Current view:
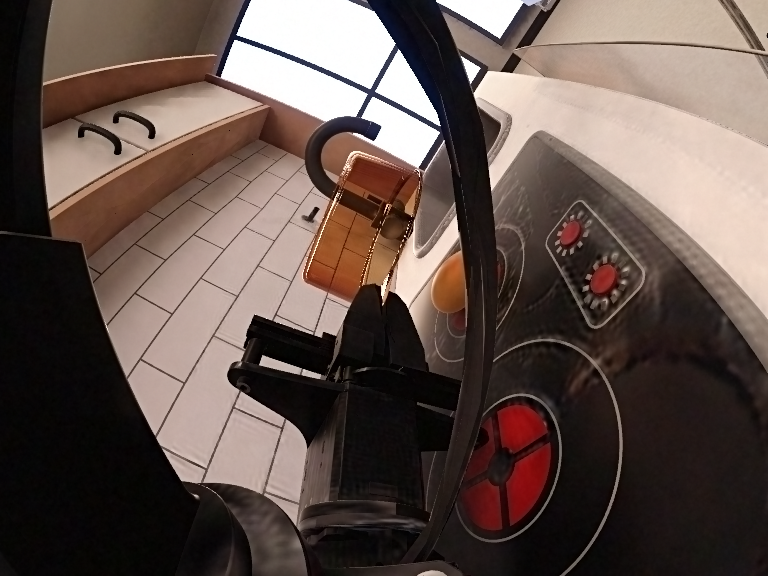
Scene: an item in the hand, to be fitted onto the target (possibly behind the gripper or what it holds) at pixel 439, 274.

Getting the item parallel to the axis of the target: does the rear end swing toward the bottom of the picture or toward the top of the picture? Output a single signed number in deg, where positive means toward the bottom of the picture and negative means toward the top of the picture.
-4.8
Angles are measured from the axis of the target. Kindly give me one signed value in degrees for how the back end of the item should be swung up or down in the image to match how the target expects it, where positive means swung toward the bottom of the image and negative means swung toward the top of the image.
-4.8°
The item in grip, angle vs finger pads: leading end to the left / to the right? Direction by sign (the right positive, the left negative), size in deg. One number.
89.9
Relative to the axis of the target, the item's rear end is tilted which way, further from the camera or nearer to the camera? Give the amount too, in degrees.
1.5° nearer
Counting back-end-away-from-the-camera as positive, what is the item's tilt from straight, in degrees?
-1.5 degrees
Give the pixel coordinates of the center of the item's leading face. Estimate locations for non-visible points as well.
(388, 239)
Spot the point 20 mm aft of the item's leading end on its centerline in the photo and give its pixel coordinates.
(355, 226)
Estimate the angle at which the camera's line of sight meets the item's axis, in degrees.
79.1
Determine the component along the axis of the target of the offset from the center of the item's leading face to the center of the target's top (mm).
36.1
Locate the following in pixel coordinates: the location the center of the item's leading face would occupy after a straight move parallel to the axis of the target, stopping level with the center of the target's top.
(442, 267)
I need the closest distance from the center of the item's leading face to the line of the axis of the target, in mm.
4.7
